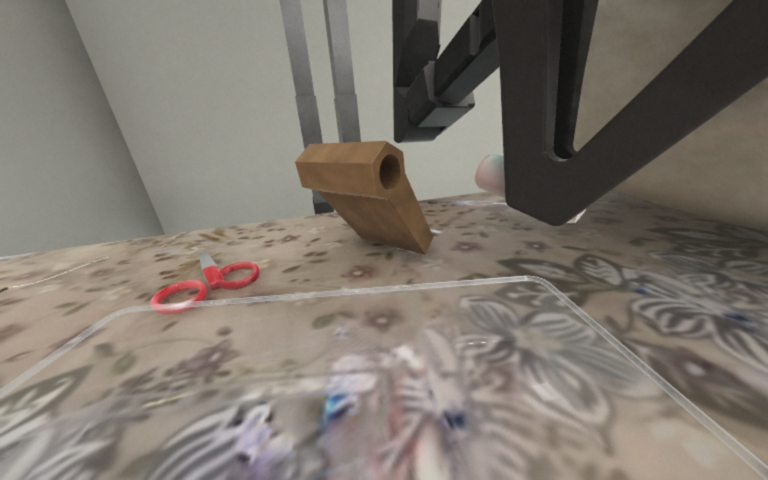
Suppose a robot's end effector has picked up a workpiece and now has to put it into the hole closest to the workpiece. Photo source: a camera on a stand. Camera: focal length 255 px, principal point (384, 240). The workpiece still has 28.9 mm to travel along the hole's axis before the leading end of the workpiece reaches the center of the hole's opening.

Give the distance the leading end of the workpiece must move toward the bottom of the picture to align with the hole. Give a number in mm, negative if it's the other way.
1.9
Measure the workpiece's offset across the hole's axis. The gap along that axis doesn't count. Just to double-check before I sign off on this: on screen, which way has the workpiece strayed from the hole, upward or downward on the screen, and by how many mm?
Upward, 1.9 mm
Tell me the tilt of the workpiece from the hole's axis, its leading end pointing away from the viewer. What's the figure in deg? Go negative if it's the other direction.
8.0
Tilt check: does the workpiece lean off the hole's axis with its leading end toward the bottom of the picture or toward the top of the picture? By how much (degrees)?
Up, 15.9°
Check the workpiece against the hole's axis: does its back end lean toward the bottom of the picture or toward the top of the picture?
Down
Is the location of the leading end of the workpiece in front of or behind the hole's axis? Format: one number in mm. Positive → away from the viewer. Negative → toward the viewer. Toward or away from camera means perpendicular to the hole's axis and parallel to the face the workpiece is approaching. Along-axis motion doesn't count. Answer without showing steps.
9.4
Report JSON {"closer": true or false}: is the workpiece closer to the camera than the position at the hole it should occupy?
{"closer": false}
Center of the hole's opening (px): (390, 172)
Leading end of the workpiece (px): (483, 170)
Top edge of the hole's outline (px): (391, 153)
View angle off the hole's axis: 53.7°
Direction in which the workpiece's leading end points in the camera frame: [-0.66, -0.47, 0.58]
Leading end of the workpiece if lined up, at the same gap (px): (472, 176)
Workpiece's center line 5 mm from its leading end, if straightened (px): (500, 170)
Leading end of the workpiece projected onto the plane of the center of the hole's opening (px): (405, 167)
